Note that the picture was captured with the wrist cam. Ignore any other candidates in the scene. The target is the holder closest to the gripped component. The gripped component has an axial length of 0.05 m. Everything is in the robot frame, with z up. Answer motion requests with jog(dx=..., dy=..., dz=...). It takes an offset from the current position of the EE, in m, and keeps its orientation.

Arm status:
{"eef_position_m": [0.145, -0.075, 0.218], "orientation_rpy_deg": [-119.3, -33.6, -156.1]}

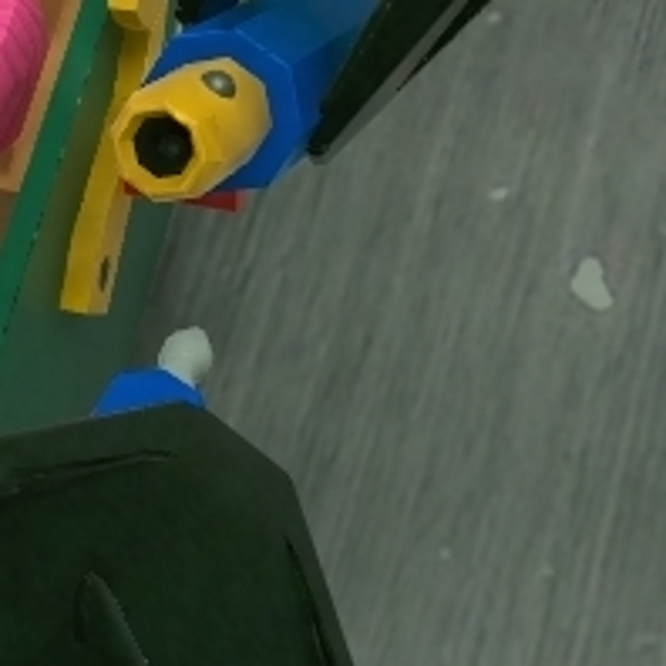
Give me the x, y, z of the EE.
[0.145, -0.075, 0.218]
